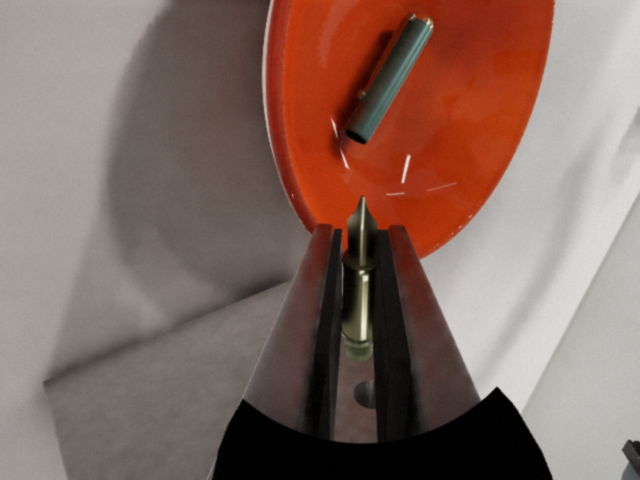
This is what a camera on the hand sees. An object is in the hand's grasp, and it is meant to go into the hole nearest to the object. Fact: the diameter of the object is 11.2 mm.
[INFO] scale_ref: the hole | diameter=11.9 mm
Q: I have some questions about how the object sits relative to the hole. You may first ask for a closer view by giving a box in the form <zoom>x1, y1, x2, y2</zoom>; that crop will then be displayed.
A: <zoom>210, 170, 520, 480</zoom>
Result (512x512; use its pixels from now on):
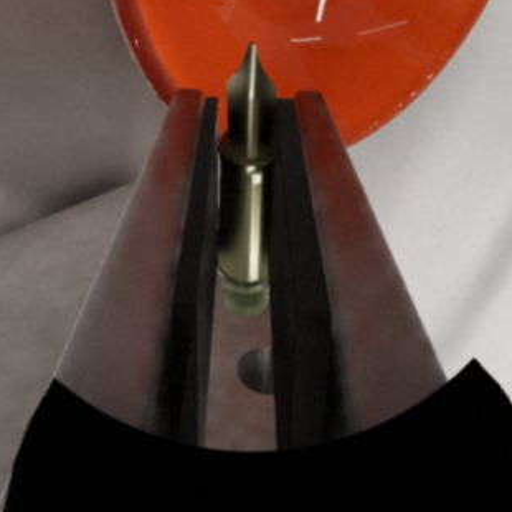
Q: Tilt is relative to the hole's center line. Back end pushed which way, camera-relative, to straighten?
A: Away from the camera.
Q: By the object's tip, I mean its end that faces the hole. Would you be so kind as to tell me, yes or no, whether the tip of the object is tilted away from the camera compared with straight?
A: Yes
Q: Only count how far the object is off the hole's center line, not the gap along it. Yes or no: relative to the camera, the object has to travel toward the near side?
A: No
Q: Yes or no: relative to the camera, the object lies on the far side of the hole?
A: No
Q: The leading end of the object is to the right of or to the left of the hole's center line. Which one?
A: Left
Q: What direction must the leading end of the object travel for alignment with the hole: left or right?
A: Right
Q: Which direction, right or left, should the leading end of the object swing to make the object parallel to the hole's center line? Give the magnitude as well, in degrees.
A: 0°
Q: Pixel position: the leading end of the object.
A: (245, 297)
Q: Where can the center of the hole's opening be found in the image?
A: (266, 370)
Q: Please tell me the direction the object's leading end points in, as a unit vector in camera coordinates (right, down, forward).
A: [0.05, 0.71, 0.70]
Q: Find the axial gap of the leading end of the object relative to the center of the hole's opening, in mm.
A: 21.1 mm
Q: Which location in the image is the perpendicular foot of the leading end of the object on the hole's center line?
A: (273, 289)
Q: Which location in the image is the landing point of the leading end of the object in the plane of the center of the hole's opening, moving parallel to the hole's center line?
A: (240, 379)
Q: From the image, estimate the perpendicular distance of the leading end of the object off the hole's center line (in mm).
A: 5.7 mm
